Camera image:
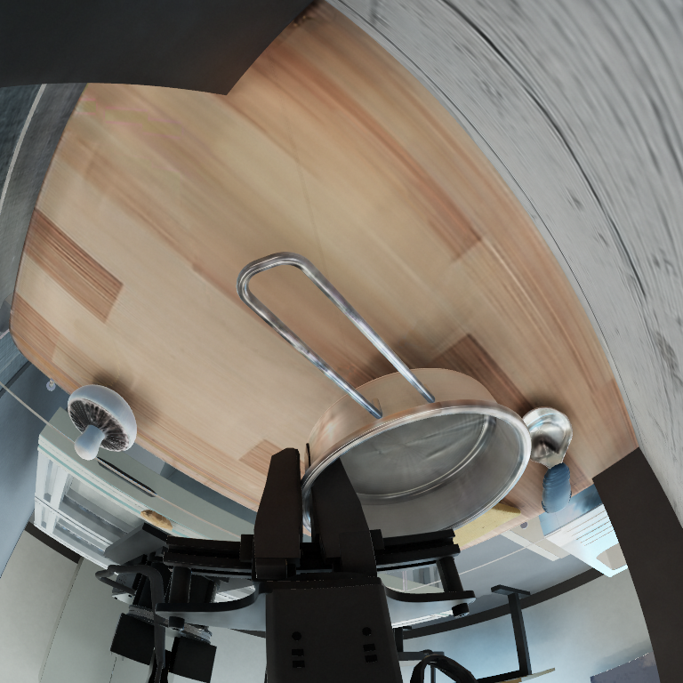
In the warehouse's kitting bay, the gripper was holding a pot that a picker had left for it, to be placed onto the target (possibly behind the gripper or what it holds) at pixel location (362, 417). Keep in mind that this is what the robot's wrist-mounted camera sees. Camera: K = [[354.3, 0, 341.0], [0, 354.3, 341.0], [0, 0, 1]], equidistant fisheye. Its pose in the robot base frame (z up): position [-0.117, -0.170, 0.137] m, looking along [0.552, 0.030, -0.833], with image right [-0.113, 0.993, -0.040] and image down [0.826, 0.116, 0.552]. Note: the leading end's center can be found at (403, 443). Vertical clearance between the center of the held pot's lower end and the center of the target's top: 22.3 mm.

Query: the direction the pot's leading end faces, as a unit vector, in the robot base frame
[0.04, -0.17, -0.98]
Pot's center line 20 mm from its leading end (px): (415, 478)
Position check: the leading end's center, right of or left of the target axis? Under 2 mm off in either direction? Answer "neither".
Right
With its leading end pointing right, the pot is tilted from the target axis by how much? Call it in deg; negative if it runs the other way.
-10
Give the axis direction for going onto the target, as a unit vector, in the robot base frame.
[0.00, 0.00, -1.00]
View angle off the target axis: 46°
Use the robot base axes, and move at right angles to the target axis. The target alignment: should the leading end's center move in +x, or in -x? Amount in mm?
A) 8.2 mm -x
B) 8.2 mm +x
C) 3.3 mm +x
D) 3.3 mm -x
B
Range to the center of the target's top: 17.9 cm
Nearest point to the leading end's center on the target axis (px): (362, 451)
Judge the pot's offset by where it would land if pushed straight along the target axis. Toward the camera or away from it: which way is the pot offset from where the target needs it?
Toward
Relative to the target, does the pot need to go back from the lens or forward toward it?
Back from the lens, 4.2 mm.
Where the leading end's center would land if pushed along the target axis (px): (399, 409)
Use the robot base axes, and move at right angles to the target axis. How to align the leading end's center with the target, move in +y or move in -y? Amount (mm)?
-y, 17.0 mm
